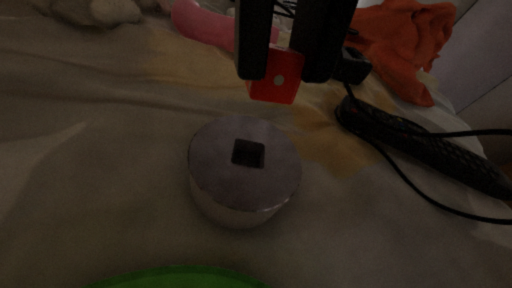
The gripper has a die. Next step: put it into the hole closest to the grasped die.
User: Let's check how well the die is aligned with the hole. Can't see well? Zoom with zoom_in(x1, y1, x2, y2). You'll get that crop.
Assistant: zoom_in(150, 10, 340, 200)
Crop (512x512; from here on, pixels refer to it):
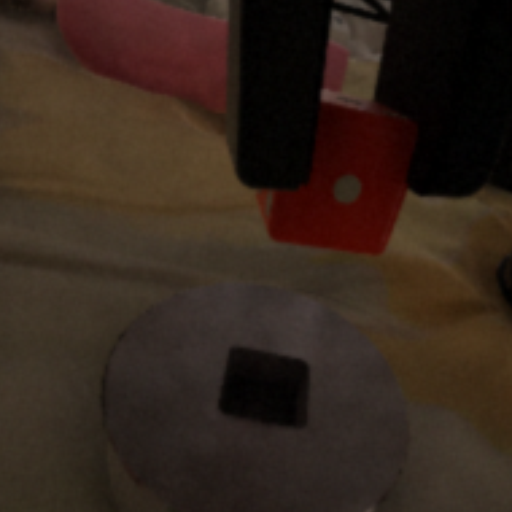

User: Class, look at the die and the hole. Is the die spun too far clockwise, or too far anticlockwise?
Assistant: anticlockwise

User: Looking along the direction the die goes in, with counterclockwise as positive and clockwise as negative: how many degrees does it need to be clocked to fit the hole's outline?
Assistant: -10°

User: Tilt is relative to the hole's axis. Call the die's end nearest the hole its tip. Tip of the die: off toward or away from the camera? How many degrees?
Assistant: Toward, 12°

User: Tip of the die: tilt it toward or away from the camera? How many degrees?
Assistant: Away, 12°

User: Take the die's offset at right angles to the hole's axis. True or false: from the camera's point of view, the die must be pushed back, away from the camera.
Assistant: False

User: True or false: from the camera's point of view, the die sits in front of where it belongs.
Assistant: False

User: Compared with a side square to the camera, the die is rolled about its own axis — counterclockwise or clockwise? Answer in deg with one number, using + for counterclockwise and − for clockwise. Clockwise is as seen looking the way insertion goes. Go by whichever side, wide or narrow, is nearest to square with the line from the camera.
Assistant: 18
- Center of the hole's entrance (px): (267, 385)
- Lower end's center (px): (314, 228)
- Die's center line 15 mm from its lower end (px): (347, 104)
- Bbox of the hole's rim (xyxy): [217, 344, 309, 430]
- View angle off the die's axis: 71 degrees
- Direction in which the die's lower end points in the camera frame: [-0.21, 0.78, 0.59]
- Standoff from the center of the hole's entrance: 33.4 mm
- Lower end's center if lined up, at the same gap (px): (320, 238)
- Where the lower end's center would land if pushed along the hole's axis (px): (264, 376)
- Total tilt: 13 degrees
